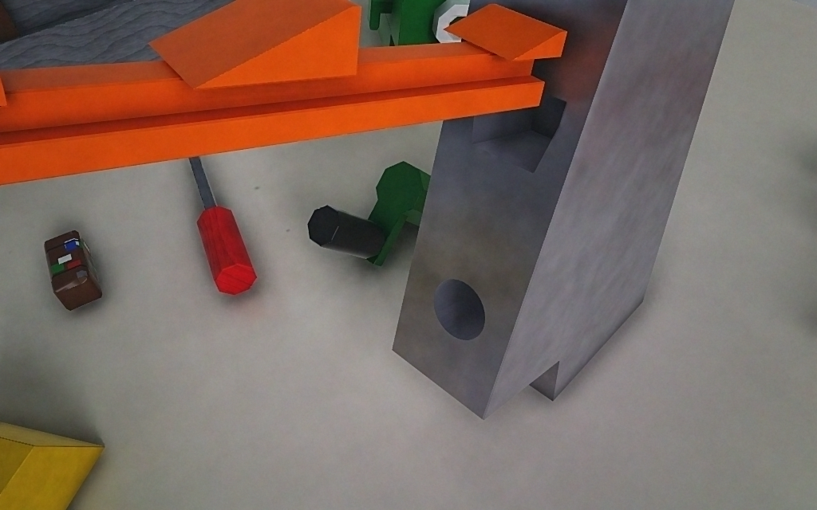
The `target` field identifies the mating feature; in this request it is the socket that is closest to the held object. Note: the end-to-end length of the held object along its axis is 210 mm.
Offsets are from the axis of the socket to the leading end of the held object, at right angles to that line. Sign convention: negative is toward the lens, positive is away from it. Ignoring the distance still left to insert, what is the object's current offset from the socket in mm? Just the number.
-6.4
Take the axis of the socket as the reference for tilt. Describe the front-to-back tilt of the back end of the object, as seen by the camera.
Leaning away from the camera
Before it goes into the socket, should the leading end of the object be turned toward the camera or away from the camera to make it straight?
away
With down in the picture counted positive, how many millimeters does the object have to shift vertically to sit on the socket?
13.0 mm
